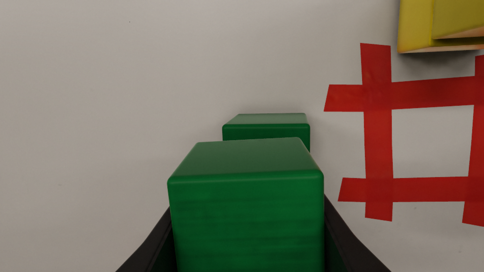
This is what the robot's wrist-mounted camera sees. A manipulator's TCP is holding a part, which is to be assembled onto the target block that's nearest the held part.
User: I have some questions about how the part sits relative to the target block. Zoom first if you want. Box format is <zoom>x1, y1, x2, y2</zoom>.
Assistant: <zoom>170, 100, 340, 270</zoom>
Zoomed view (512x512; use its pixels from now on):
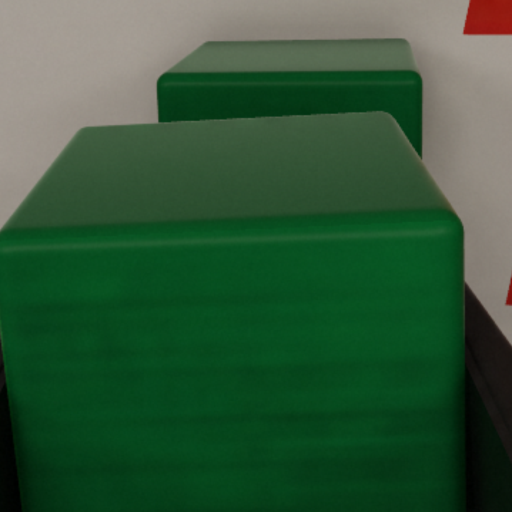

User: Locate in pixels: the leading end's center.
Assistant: (241, 264)

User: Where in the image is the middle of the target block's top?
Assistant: (287, 203)

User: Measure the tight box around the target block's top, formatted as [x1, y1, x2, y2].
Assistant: [154, 75, 420, 329]

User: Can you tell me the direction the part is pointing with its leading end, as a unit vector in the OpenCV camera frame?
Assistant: [0.04, -0.21, 0.98]

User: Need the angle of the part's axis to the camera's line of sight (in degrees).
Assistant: 22°

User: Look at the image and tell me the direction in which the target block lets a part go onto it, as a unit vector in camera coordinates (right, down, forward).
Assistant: [0.17, -0.21, 0.96]

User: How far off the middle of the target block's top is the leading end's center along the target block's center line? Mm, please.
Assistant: 26 mm

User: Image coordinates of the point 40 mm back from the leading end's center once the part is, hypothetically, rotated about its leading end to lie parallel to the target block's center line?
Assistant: (192, 390)

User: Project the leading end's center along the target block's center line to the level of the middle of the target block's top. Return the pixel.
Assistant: (262, 213)

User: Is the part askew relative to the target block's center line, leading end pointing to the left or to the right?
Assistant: Left

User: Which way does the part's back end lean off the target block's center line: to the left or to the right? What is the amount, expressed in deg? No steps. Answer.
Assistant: Right, 8°

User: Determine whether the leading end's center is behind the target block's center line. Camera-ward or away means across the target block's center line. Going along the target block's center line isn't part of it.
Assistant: Yes

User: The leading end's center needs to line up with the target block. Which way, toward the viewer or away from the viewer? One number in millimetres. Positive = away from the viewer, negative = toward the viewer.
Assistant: -4

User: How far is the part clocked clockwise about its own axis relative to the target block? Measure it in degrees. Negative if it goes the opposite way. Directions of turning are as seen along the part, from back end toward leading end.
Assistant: -1

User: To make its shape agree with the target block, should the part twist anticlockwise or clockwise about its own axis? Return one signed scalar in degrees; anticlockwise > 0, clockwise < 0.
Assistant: -1

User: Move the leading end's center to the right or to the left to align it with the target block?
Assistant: Right

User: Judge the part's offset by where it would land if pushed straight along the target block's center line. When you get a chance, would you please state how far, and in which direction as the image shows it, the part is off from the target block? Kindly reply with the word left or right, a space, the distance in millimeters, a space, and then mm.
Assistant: left 4 mm
